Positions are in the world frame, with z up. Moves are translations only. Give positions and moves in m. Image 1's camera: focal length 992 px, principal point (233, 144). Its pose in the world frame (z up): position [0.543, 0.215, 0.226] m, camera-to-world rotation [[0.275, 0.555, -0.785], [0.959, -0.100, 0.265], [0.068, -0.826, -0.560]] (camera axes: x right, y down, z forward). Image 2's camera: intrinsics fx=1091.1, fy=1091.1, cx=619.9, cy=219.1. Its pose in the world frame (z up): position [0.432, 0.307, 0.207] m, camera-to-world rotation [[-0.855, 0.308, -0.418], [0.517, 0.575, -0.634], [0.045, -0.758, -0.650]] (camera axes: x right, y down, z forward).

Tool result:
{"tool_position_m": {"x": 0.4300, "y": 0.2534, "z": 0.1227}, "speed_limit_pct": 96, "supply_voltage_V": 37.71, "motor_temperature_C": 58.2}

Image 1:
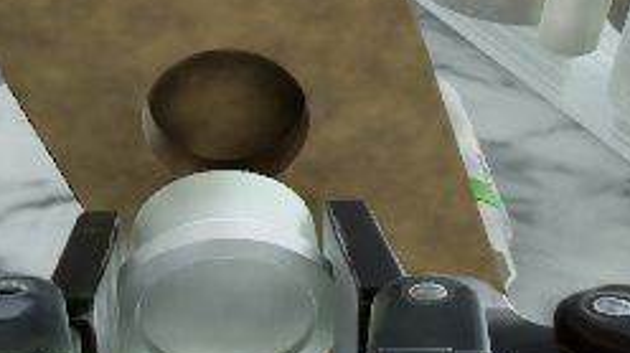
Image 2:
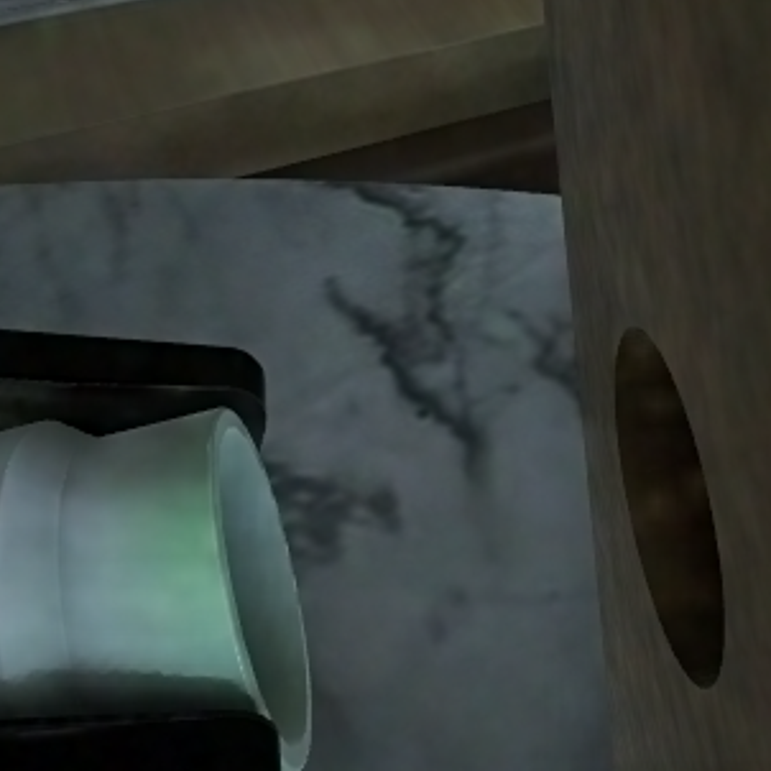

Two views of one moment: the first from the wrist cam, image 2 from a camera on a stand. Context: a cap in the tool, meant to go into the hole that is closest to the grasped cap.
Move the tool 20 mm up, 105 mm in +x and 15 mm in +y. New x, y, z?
{"x": 0.5350, "y": 0.2684, "z": 0.1427}
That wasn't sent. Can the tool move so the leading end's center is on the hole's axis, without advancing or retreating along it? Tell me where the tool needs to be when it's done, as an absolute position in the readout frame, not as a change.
{"x": 0.4301, "y": 0.2539, "z": 0.1228}
